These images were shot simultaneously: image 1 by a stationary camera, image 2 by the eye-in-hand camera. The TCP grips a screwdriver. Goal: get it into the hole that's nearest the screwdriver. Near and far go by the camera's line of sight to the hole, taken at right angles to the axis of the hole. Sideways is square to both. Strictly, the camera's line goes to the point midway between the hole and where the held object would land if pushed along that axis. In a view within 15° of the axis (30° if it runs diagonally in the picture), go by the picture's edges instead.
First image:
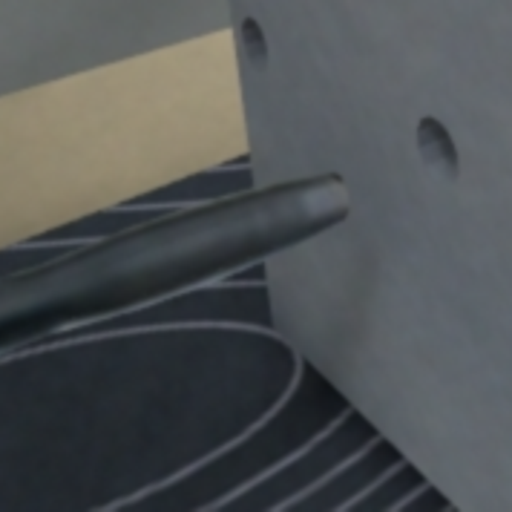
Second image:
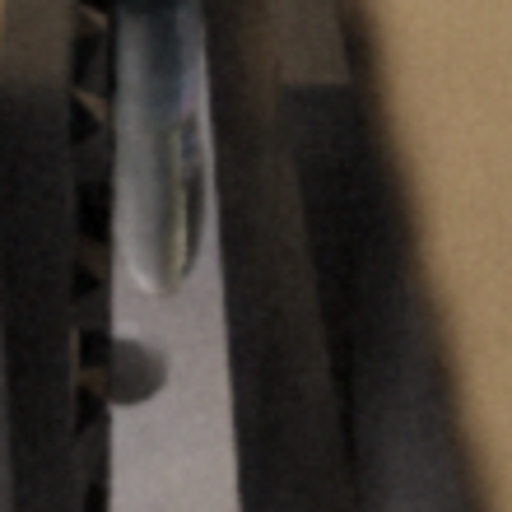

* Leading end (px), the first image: [336, 196]
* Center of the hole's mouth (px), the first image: [437, 152]
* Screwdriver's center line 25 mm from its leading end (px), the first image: [57, 293]
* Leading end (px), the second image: [161, 267]
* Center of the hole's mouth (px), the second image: [124, 362]
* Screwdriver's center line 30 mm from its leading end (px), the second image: [160, 81]
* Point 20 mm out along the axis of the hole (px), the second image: [118, 228]
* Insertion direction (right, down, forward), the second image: [0.01, 0.72, 0.69]
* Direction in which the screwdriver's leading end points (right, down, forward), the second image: [0.00, 0.61, 0.79]
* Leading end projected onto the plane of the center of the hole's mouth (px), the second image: [161, 328]
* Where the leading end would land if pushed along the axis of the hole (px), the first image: [419, 157]
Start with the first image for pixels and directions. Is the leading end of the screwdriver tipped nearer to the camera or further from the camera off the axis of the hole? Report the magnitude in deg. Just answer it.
Further, 6°
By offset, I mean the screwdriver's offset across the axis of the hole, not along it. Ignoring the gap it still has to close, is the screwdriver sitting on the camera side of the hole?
No
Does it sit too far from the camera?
Yes.
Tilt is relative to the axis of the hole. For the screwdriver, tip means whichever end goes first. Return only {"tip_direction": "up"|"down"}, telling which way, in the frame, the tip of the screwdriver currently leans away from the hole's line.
{"tip_direction": "down"}
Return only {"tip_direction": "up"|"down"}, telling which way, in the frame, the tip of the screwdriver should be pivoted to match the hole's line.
{"tip_direction": "up"}
